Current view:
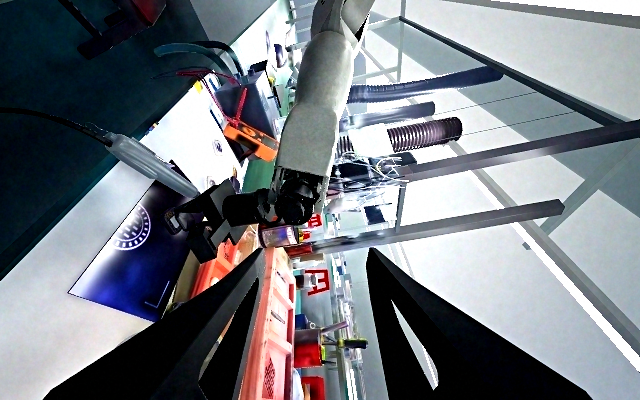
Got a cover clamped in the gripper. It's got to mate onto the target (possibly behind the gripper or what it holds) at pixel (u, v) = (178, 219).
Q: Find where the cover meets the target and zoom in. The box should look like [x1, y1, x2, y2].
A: [130, 160, 230, 260]
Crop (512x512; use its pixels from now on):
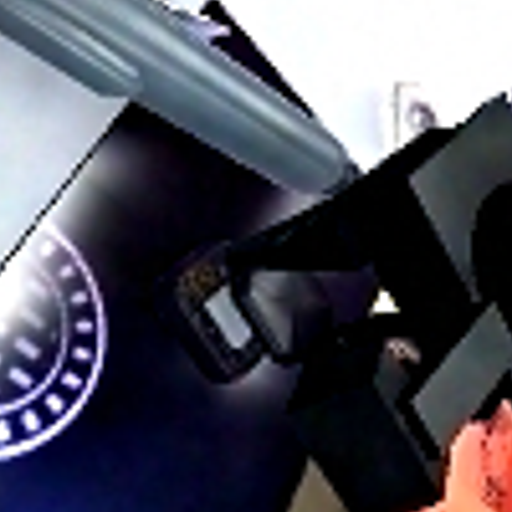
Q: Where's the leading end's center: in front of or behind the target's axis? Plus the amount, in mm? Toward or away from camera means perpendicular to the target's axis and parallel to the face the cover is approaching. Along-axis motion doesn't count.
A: Unclear from this view: somewhere between 3 mm in front and 8 mm behind. I'd look again from closer, or from another side.
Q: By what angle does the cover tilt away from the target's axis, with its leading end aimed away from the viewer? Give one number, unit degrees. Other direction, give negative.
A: 3
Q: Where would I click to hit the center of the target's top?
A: (247, 306)
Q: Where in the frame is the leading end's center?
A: (281, 301)
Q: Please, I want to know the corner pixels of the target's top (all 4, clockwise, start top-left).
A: (210, 302), (252, 265), (280, 311), (241, 349)
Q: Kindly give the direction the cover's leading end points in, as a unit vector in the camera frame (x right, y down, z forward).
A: [-0.98, 0.16, 0.14]
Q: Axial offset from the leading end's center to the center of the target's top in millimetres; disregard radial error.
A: 11 mm
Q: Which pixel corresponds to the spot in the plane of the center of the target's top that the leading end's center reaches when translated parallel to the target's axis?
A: (253, 307)
